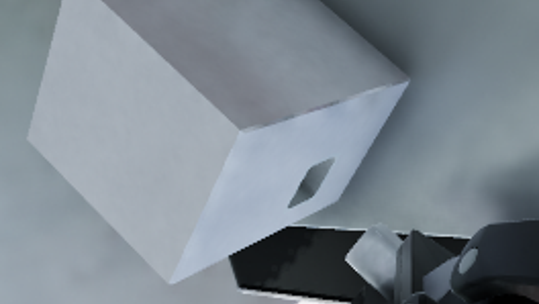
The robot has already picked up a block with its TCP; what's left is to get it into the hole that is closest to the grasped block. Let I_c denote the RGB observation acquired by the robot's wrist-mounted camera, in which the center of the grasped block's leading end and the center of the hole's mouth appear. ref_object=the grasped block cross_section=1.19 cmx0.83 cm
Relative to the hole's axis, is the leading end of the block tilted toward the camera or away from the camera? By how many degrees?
toward, 1°
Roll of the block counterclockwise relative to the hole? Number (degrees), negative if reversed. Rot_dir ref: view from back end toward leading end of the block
-17
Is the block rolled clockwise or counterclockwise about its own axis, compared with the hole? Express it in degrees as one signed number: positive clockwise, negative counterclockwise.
+17
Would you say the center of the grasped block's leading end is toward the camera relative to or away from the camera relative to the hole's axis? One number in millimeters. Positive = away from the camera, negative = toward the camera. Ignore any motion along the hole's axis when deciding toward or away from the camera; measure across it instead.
+2.2
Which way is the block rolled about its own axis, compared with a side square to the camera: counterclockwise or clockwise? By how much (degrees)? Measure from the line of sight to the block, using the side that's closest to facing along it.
counterclockwise, 22°
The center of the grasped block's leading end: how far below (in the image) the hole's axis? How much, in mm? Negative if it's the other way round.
+1.7
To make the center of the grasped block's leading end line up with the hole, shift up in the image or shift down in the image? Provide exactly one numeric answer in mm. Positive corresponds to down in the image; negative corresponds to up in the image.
-1.7
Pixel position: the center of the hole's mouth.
[311, 182]
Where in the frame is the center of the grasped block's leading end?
[362, 239]
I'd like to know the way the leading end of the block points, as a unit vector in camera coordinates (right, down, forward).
[-0.73, -0.67, 0.17]
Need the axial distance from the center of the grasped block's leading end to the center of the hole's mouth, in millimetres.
19.2 mm
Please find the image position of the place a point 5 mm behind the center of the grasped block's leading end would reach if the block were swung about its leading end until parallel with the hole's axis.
[376, 252]
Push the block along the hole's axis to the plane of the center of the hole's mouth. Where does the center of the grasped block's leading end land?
[309, 189]
